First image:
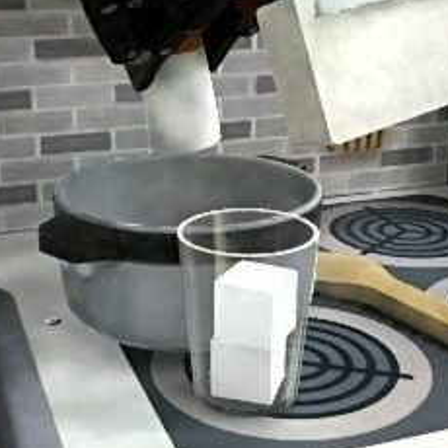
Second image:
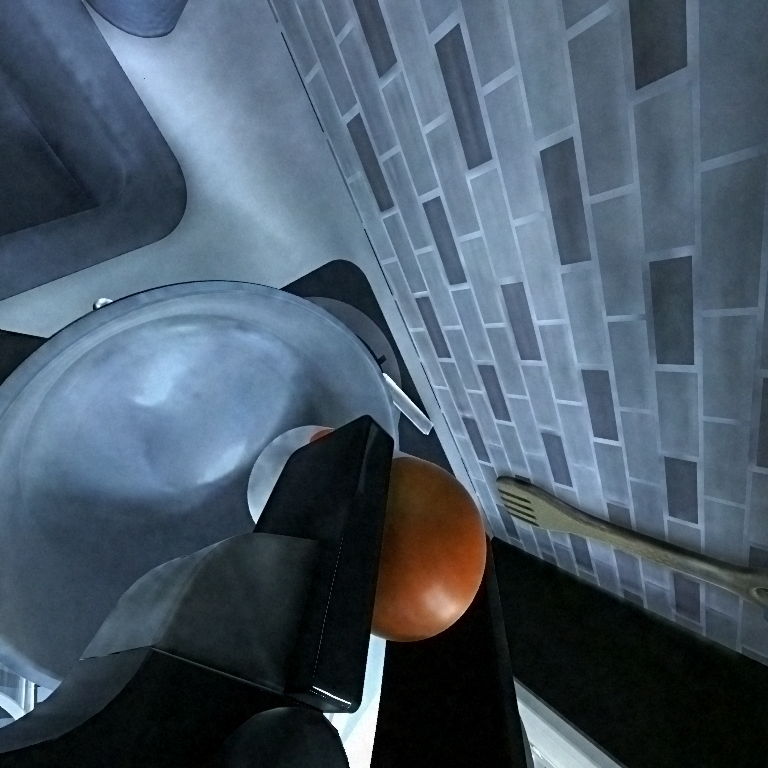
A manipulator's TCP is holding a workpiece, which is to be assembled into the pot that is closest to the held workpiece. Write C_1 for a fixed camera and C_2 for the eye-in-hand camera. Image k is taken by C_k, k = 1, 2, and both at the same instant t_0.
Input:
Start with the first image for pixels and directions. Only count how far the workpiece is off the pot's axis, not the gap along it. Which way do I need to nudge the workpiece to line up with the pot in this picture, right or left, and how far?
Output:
Right, 1.2 mm
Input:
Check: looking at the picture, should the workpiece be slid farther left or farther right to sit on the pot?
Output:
Farther right
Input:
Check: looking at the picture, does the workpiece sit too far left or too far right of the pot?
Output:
Too far left
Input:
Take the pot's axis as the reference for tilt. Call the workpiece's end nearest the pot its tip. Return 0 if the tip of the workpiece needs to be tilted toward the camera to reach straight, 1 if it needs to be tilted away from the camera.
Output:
0
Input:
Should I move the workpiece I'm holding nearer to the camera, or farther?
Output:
I should move it nearer.
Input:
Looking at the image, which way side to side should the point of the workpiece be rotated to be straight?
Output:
Left
